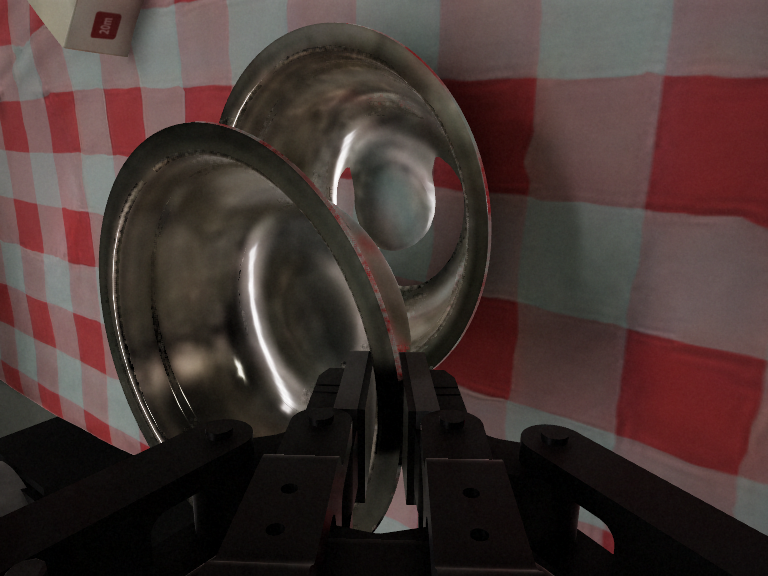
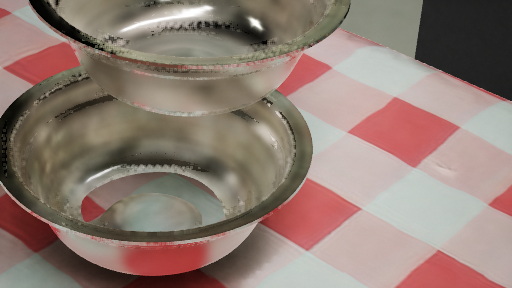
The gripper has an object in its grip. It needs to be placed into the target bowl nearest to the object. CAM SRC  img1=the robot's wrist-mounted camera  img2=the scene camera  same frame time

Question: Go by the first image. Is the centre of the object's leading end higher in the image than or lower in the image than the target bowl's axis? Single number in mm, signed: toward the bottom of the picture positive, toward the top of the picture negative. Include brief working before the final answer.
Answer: Leading end at (321, 317), target bowl at (326, 218)
Gap along the axis ≈ 14.8 mm
Pushed straight in, it lands at (348, 307)
Its miss has a component of 91.2 px toward the bottom of the picture
Scale that way ≈ 2.72 px/mm
Offset = 91.2 / 2.72 = 33.5 mm
Answer: 33.5
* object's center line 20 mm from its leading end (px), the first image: (279, 333)
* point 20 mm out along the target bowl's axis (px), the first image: (286, 226)
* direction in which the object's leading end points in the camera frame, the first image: [0.61, -0.23, 0.76]
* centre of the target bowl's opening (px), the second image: (151, 139)
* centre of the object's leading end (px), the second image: (186, 71)
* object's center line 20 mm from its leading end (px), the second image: (187, 31)
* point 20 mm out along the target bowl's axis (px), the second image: (151, 99)
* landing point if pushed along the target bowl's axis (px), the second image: (185, 99)
